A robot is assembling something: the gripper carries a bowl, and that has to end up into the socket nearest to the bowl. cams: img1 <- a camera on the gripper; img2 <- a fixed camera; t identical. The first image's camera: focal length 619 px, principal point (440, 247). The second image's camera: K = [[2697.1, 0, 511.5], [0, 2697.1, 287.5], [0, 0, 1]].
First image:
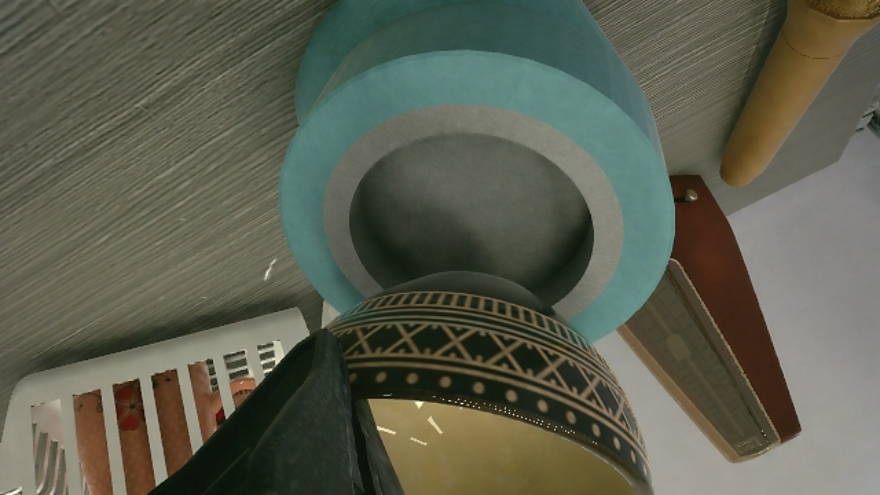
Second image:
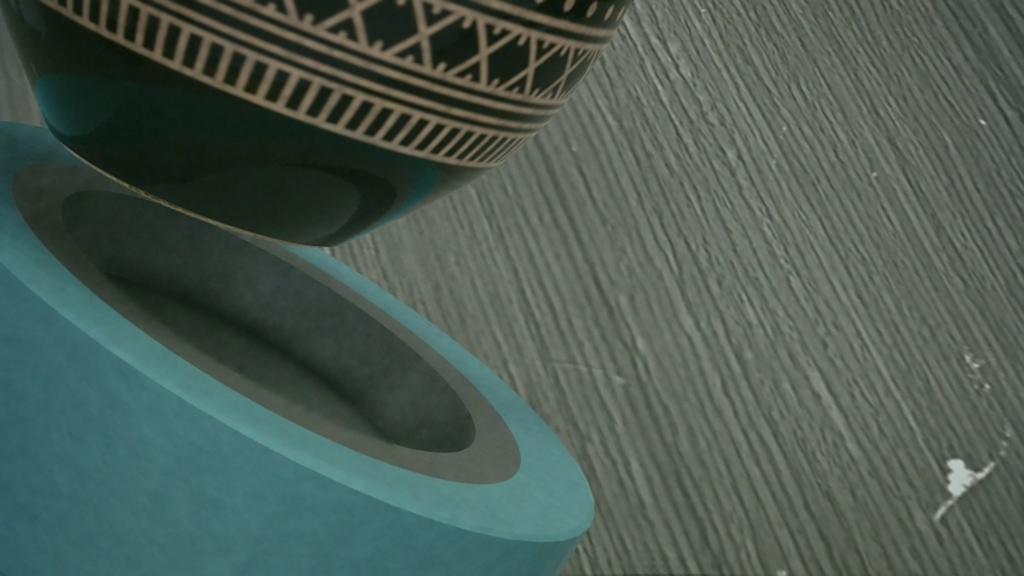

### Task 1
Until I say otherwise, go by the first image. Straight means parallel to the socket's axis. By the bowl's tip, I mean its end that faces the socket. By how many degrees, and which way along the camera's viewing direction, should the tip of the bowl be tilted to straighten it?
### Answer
8° away from the camera
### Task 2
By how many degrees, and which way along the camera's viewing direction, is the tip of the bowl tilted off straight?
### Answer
8° toward the camera
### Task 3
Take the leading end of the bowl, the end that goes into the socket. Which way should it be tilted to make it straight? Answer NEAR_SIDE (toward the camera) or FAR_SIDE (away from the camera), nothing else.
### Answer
FAR_SIDE
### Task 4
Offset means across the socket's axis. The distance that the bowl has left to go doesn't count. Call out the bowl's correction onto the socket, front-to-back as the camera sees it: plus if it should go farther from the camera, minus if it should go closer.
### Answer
-23 mm
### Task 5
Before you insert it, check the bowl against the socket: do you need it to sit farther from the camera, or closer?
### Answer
Closer
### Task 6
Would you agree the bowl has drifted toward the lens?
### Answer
No
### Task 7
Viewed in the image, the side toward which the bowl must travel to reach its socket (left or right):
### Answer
Left
